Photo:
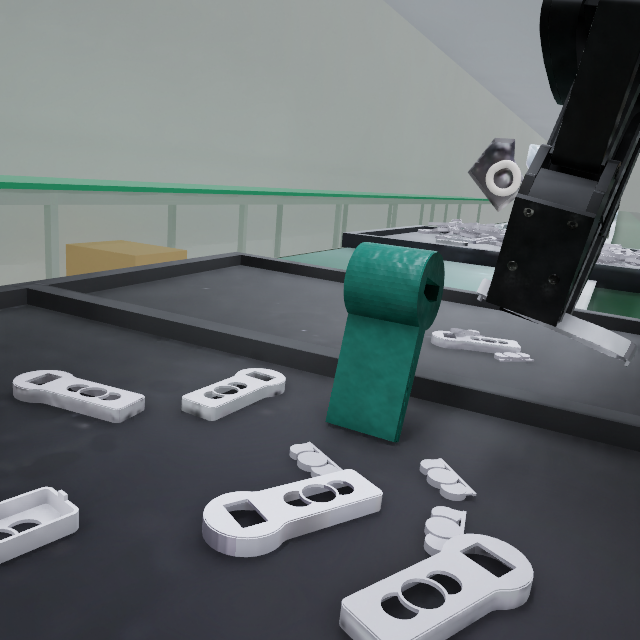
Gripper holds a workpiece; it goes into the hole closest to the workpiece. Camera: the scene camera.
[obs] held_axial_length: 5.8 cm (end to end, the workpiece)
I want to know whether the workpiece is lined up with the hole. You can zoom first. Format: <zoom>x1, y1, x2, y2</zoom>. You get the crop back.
<zoom>330, 130, 640, 440</zoom>
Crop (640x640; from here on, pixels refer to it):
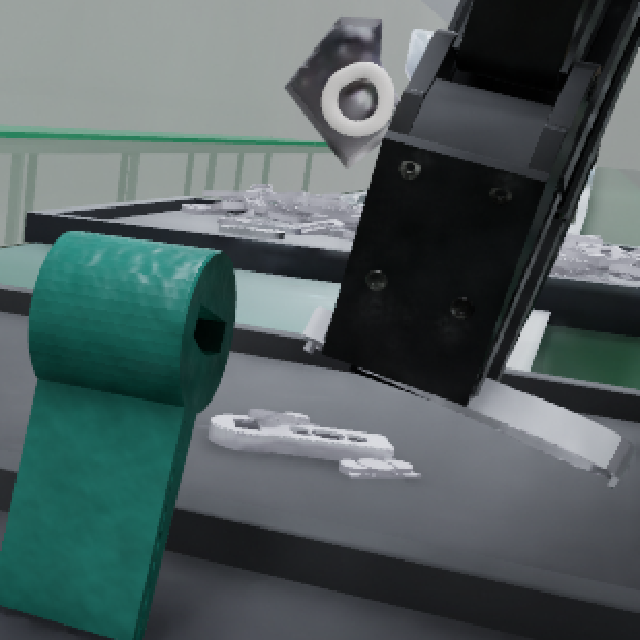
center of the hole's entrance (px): (209, 334)
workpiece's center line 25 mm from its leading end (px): (440, 387)
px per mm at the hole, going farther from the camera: 1.5
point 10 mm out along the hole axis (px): (258, 342)
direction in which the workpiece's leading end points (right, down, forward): [-0.80, -0.42, 0.43]
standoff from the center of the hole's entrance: 20.7 mm
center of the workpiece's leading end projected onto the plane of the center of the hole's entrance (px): (209, 315)
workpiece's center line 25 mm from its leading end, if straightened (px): (451, 353)

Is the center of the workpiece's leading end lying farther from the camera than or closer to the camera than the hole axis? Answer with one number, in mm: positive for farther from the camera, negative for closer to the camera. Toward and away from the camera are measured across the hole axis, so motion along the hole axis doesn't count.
-2.0

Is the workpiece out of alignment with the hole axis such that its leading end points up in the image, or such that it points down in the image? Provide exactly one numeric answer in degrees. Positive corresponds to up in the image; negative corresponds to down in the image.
14.6

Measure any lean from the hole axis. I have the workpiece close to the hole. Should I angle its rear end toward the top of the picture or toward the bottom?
Top

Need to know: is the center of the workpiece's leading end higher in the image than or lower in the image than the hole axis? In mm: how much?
3.7 mm higher

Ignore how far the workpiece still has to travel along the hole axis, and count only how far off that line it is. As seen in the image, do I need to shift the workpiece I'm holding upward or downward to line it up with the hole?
downward

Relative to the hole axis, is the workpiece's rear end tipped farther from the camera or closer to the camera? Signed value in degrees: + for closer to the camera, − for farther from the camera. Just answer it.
0.8
